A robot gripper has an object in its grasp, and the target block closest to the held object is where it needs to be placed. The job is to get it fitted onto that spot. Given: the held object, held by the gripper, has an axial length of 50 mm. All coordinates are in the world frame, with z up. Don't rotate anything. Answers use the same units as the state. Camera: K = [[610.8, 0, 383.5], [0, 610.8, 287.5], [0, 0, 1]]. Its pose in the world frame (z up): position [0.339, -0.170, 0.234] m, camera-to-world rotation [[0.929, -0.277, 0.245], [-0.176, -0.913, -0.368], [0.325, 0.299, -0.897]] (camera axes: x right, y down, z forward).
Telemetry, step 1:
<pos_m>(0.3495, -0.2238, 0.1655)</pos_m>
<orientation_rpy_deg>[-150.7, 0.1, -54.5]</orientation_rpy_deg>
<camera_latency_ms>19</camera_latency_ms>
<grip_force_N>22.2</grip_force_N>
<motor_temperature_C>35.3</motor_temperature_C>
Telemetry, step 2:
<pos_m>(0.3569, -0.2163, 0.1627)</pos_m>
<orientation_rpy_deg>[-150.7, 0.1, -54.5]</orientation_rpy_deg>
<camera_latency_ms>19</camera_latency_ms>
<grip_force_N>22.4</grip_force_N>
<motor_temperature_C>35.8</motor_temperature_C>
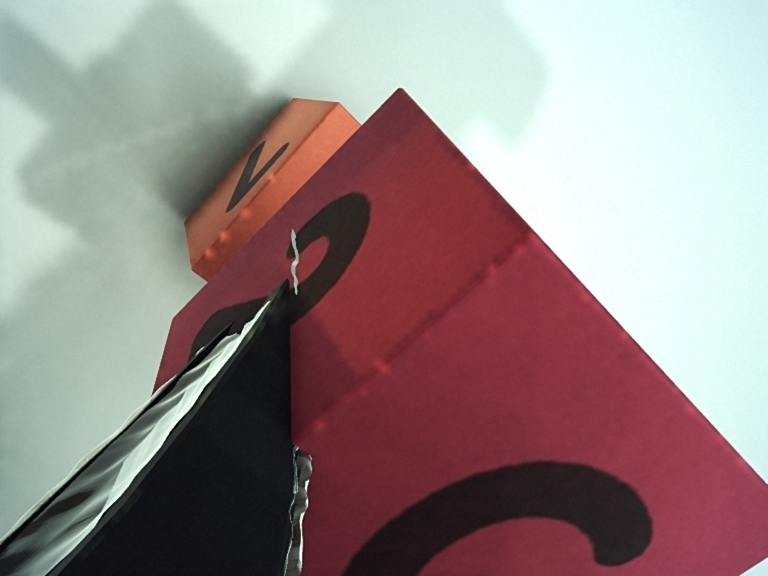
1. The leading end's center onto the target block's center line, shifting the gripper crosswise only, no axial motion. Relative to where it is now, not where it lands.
(0.0037, -0.0045, 0.0000)
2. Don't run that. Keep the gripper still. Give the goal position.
(0.3569, -0.2163, 0.1627)
